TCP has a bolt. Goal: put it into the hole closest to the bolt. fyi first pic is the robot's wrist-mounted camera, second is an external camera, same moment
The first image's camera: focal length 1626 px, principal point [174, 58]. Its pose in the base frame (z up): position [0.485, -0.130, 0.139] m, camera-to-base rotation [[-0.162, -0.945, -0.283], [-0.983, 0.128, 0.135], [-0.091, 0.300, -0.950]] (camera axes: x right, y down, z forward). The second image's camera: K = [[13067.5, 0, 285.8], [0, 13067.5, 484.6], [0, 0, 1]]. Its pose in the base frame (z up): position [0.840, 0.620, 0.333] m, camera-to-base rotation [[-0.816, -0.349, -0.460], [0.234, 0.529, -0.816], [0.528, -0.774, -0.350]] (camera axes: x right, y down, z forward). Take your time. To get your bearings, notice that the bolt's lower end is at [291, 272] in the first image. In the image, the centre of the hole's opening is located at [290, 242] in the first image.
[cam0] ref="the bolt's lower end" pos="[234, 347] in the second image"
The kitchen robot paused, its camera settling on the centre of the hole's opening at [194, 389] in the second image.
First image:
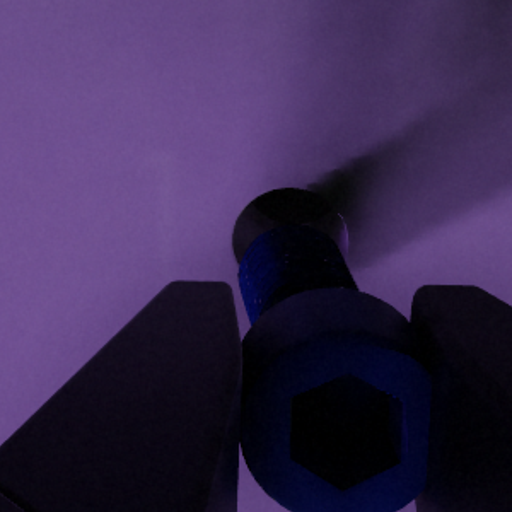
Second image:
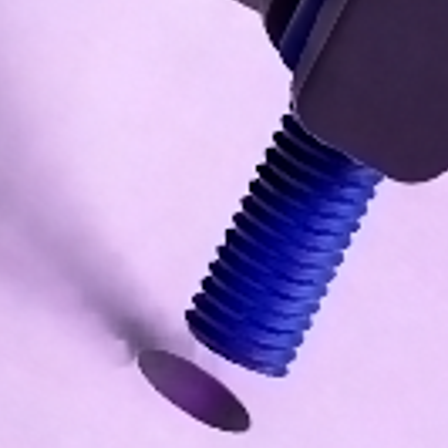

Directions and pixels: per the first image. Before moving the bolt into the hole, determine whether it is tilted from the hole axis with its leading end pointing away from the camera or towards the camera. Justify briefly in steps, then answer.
Leading end at [291, 272]
20 mm back along its center line: [314, 376]
If it were straight, that would be at [284, 402]
The difference has a component of 25.8 px towards the camera
At about 13.64 px/mm, that's 25.8 / 13.64 = 1.9 mm
Its rear end leans asin(1.9 / 20) = 5° that way, so its leading end points away from the camera
Final answer: Away
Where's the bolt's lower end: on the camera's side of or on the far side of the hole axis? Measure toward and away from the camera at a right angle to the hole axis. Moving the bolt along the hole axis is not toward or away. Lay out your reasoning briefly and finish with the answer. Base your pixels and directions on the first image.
The first image: leading end at [291, 272], hole at [290, 242]
The second image: leading end at [234, 347], hole at [194, 389]
Let g be the gap along the axis, d the offset away from the first image's camera, and s the offset to the right in the first image
s ≈ 0.2 mm
In the first image it looks 2.3 mm out along the axis: 0.41 g + 0.91 d = 2.3
In the second image it looks 3.9 mm out along the axis: 0.94 g + 0.11 d + 0.33 s = 3.9
Solving: g = 4.0 mm, d = 0.7 mm
Final answer: Far side
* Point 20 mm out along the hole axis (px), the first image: [283, 362]
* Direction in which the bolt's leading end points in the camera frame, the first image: [-0.01, -0.21, 0.98]
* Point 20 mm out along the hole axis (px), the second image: [348, 162]
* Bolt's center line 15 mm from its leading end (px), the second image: [329, 160]
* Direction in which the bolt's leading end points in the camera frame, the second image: [-0.44, 0.85, 0.29]
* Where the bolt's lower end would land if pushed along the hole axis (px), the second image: [203, 392]
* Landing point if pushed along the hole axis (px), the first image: [292, 250]
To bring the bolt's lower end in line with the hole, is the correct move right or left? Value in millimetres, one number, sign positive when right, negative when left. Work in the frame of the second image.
-0.6
